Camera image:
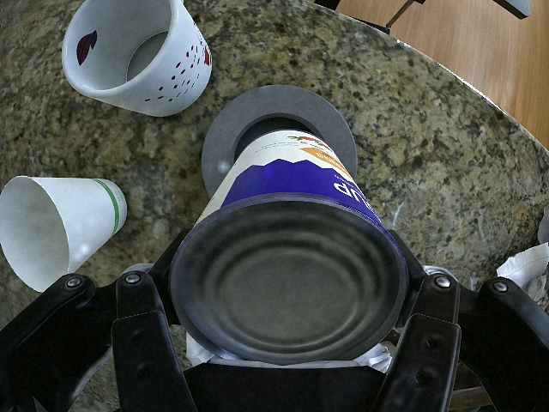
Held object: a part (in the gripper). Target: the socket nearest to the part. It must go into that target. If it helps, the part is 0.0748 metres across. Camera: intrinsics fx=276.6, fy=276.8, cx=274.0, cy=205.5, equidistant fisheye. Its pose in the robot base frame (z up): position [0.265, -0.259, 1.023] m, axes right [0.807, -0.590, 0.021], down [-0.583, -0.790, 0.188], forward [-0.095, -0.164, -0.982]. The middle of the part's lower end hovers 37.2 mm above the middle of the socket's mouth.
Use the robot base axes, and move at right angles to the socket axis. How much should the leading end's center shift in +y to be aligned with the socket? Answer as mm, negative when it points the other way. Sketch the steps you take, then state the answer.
Move right ≈ -3.5 mm, along [0.81, -0.59, 0.00]
Move down in the image ≈ -13.4 mm, along [-0.59, -0.81, 0.00]
y: -3.5 × -0.59 + -13.4 × -0.81 = 12.9 mm
So: 12.9

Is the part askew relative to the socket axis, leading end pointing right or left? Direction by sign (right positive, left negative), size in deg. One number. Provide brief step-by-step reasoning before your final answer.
Leading end at (288, 185)
50 mm back along its center line: (288, 219)
If it were straight, that would be at (295, 197)
The difference has a component of 6.4 px left
At about 2.06 px/mm, that's 6.4 / 2.06 = 3.1 mm
Its rear end leans asin(3.1 / 50) = 4° that way, so its leading end points right
So: 4

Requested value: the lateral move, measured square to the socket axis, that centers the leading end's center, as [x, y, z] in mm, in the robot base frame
[5.1, 12.8, 0.0]

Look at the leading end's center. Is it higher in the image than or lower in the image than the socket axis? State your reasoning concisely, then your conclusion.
Leading end at (288, 185), socket at (280, 163)
Gap along the axis ≈ 37.2 mm
Pushed straight in, it lands at (284, 180)
Its miss has a component of 16.9 px down in the image
Scale that way ≈ 1.27 px/mm
Offset = 16.9 / 1.27 = 13.3 mm
So: Lower

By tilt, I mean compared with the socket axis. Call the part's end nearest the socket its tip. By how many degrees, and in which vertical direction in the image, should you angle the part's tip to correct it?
13° down

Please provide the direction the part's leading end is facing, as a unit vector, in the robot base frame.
[0.18, 0.15, -0.97]

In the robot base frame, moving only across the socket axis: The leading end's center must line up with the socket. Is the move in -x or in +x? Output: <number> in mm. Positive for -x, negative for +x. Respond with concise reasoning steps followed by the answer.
Move right ≈ -3.5 mm, along [0.81, -0.59, 0.00]
Move down in the image ≈ -13.4 mm, along [-0.59, -0.81, 0.00]
x: -3.5 × 0.81 + -13.4 × -0.59 = 5.1 mm
So: -5.1
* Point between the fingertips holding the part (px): (289, 240)
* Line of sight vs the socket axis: 3°
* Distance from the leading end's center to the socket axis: 13.8 mm
